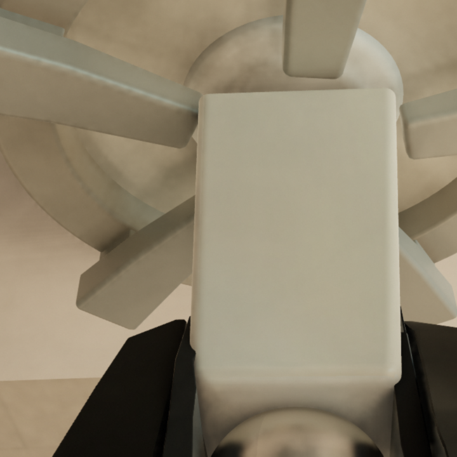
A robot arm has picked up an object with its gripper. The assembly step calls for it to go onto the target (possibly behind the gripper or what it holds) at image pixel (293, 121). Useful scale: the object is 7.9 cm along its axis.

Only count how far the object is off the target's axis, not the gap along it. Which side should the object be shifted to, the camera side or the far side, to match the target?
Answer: The far side, 5 mm.
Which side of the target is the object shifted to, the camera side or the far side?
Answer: The camera side, 5 mm.
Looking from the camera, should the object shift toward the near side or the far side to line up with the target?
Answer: Far side
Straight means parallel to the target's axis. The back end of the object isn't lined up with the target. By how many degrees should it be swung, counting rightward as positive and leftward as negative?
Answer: +3.4°
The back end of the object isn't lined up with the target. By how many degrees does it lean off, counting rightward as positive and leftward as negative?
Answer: -3.4°
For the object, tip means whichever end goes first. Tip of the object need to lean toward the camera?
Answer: Yes
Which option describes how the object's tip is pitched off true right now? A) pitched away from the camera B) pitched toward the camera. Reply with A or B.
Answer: A
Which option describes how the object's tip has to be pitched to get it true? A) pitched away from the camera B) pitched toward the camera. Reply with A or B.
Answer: B
